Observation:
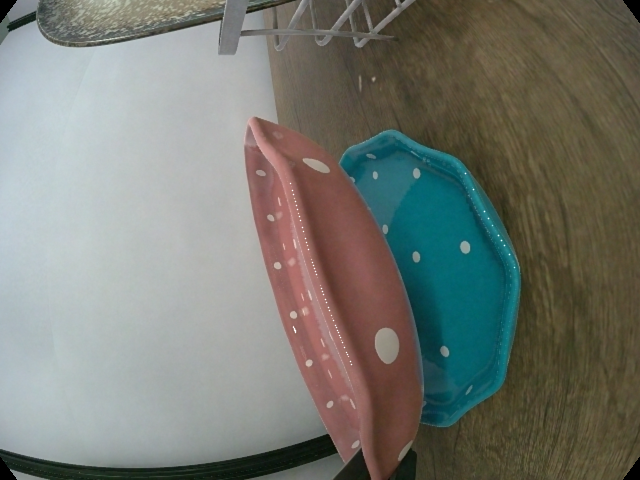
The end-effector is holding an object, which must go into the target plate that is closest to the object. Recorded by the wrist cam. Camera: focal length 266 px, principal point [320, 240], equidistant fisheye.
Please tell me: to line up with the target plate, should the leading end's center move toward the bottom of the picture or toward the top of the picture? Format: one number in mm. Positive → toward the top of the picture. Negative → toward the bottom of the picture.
-0.1
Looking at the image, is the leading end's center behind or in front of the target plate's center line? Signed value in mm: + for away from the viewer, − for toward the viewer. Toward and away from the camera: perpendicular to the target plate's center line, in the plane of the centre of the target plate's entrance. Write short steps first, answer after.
Leading end at [329, 299], target plate at [377, 288]
Gap along the axis ≈ 39.2 mm
Pushed straight in, it lands at [385, 285]
Its miss has a component of 8.6 px toward the viewer
Scale that way ≈ 0.86 px/mm
Offset = 8.6 / 0.86 = 10.0 mm
Final answer: -10.0
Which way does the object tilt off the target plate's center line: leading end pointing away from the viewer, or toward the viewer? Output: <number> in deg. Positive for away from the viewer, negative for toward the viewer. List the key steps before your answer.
Leading end at [329, 299]
20 mm back along its center line: [295, 310]
If it were straight, that would be at [295, 306]
The difference has a component of 1.5 px away from the viewer
At about 0.48 px/mm, that's 1.5 / 0.48 = 3.1 mm
Its tail end leans asin(3.1 / 20) = 9° that way, so its leading end points toward the viewer
Final answer: -9
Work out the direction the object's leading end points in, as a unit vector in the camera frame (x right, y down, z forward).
[0.93, -0.26, 0.27]
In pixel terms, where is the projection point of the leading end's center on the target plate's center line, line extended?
[323, 300]
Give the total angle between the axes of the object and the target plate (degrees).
11
